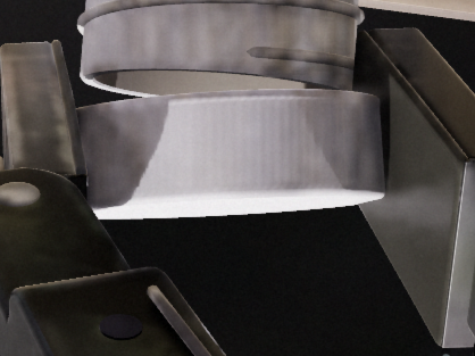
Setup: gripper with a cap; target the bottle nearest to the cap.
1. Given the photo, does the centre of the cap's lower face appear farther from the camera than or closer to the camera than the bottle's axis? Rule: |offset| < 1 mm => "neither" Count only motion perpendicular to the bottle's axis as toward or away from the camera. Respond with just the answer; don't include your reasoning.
closer
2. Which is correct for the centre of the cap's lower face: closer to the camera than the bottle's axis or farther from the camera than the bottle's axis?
closer
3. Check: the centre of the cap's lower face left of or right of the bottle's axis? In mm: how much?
0.3 mm left
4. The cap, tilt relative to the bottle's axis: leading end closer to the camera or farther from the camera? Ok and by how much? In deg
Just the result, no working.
1 degree farther
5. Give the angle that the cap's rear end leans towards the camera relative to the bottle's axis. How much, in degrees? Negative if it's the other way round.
1
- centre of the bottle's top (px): (214, 89)
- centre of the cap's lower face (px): (210, 113)
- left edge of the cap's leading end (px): (44, 123)
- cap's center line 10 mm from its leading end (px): (215, 196)
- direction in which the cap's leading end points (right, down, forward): [-0.04, -0.99, 0.14]
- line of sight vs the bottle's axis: 83 degrees
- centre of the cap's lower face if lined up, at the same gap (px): (211, 124)
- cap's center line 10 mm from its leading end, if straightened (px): (204, 196)
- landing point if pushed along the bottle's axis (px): (212, 75)
